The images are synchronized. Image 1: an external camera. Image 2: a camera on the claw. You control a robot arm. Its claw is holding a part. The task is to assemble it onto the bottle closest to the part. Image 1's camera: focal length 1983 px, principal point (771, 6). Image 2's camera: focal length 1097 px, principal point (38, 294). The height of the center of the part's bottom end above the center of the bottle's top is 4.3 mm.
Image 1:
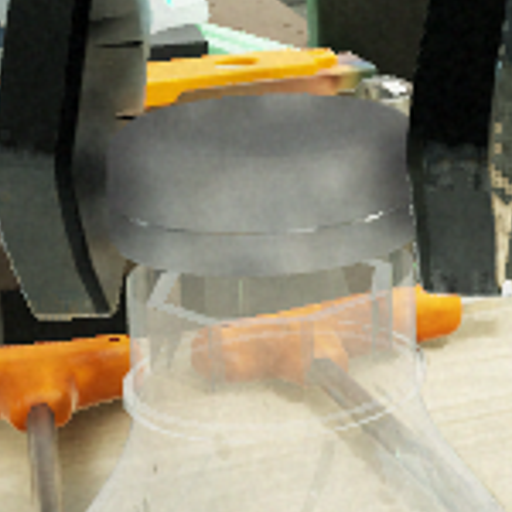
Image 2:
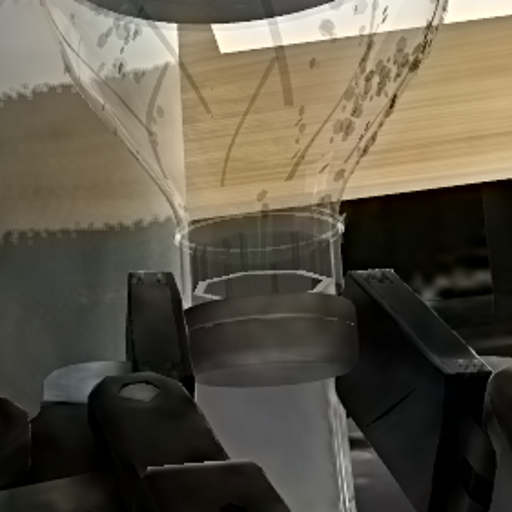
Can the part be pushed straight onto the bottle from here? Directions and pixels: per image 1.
Yes. It's lined up and straight, so slide it straight on.
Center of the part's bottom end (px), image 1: (270, 230)
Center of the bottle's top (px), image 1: (272, 283)
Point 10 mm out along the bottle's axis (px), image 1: (267, 171)
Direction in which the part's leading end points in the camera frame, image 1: [-0.01, 0.98, 0.18]
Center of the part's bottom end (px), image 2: (263, 312)
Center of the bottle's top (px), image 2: (261, 286)
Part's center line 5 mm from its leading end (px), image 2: (266, 345)
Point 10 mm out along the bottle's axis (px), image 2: (265, 351)
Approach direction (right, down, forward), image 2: [-0.02, -0.97, 0.22]
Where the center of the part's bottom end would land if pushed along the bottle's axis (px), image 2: (261, 284)
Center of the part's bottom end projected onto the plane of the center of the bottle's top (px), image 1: (272, 277)
